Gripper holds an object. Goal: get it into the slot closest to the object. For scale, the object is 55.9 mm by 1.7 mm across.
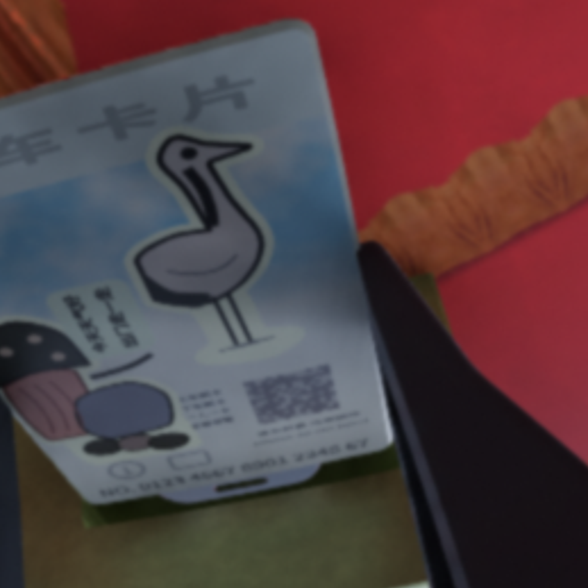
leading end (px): (245, 491)
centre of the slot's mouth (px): (238, 483)
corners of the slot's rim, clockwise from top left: (81, 493), (399, 430), (408, 466), (80, 528)
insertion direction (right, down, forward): [0.30, 0.66, 0.69]
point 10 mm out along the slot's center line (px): (227, 457)
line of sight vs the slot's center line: 30°
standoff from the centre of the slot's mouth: 0.3 mm
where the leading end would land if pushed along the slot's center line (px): (245, 492)
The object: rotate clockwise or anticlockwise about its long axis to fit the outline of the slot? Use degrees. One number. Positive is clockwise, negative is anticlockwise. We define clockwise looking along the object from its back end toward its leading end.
0
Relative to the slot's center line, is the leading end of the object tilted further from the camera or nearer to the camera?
further
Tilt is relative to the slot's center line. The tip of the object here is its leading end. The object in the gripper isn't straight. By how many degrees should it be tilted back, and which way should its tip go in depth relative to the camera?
2°, tip toward the camera
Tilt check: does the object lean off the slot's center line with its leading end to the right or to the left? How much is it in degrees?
1° right
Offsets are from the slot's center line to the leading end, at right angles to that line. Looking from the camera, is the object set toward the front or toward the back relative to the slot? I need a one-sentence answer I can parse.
It is set toward the front.
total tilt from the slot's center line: 2°
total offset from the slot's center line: 2.4 mm
